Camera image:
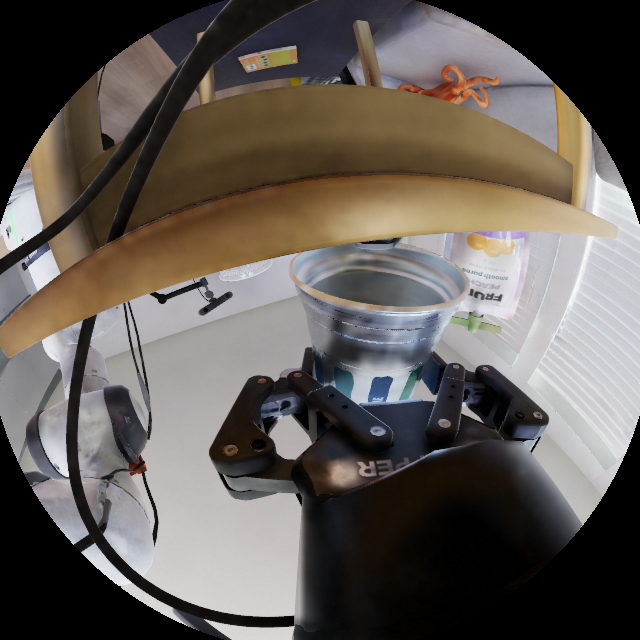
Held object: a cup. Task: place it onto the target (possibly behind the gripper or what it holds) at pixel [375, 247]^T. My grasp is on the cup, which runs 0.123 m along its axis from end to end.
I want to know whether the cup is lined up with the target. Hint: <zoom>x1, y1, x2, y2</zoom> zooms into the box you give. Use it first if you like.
<zoom>270, 150, 530, 410</zoom>
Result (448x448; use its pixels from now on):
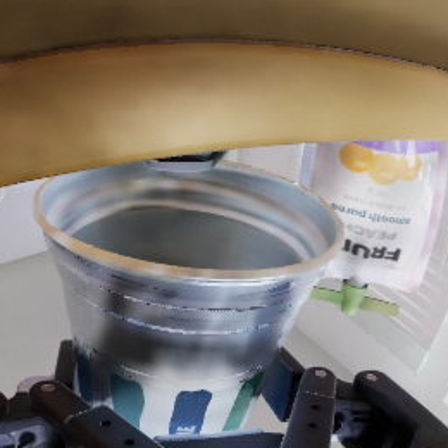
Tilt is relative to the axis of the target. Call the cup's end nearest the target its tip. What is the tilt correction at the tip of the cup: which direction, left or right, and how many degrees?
Left, 5.0°
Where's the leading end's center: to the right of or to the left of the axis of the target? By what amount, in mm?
3 mm right
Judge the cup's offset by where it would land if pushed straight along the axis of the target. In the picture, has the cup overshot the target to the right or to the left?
It has overshot to the right.
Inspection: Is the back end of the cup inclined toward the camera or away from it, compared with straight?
The back end is inclined 2.4° toward the camera.
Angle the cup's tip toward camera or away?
toward
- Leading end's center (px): (190, 191)
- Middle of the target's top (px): (181, 167)
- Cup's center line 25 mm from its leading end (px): (183, 262)
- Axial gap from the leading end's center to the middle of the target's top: 7 mm
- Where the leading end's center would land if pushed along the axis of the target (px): (190, 169)
